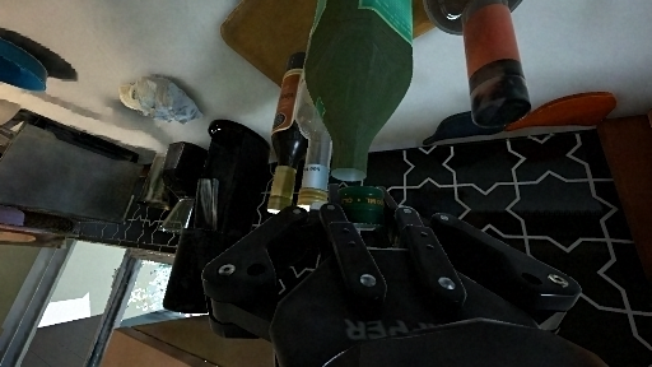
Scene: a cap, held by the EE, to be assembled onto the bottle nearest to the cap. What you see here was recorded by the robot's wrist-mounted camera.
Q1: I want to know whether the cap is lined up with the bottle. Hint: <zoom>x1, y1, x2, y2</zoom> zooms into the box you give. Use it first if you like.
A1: <zoom>300, 120, 430, 250</zoom>
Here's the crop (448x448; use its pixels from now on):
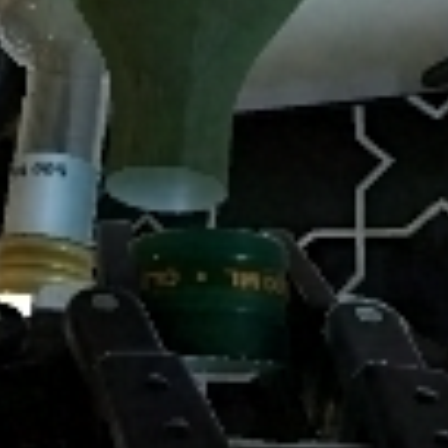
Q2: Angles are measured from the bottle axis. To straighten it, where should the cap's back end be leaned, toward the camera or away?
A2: It should be leaned toward the camera.
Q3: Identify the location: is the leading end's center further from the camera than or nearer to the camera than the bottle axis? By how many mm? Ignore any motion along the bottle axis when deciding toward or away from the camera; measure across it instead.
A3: Unclear from this view: somewhere between 11.0 mm nearer and 0.0 mm. A closer look or another angle would help.
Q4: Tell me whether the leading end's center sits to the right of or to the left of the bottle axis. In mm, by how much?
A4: 8.9 mm right
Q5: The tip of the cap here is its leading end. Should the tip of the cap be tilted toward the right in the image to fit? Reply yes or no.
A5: yes
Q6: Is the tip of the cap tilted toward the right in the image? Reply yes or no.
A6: no
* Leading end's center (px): (205, 246)
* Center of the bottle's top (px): (165, 190)
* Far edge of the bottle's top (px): (164, 212)
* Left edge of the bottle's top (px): (103, 186)
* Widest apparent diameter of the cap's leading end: 160 px
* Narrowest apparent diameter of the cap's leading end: 38 px
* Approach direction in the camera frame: [0.11, -0.94, 0.33]
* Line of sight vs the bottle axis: 68 degrees
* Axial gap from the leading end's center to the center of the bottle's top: 12.0 mm
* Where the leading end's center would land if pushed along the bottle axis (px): (209, 189)
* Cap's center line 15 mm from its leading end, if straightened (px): (200, 321)
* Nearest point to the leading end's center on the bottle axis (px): (160, 246)
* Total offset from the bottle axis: 9.2 mm
